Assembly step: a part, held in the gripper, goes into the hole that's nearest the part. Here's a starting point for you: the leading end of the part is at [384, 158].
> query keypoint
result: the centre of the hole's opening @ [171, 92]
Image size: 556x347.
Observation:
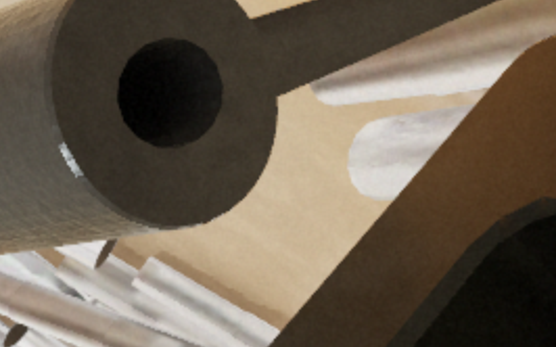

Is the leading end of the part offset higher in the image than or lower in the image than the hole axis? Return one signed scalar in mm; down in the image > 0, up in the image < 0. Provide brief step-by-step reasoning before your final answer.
Leading end at [384, 158], hole at [171, 92]
Gap along the axis ≈ 12.8 mm
Pushed straight in, it lands at [259, 180]
Its miss has a component of 103.7 px down in the image
Scale that way ≈ 14.91 px/mm
Offset = 103.7 / 14.91 = 7.0 mm
Answer: 7.0
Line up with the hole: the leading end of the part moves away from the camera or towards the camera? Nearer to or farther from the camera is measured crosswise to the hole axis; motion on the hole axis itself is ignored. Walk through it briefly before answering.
Leading end at [384, 158], hole at [171, 92]
Gap along the axis ≈ 12.8 mm
Pushed straight in, it lands at [259, 180]
Its miss has a component of 66.2 px away from the camera
Scale that way ≈ 12.03 px/mm
Offset = 66.2 / 12.03 = 5.5 mm
Answer: Towards
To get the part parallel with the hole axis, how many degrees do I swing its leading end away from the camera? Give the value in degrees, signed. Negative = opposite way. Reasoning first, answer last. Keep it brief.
Leading end at [384, 158]
10 mm back along its center line: [493, 150]
If it were straight, that would be at [501, 138]
The difference has a component of 9.0 px towards the camera
At about 11.78 px/mm, that's 9.0 / 11.78 = 0.8 mm
Its rear end leans asin(0.8 / 10) = 5° that way, so its leading end points away from the camera
Answer: -5
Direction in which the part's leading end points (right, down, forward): [-0.66, 0.03, 0.75]
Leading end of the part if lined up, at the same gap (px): [294, 61]
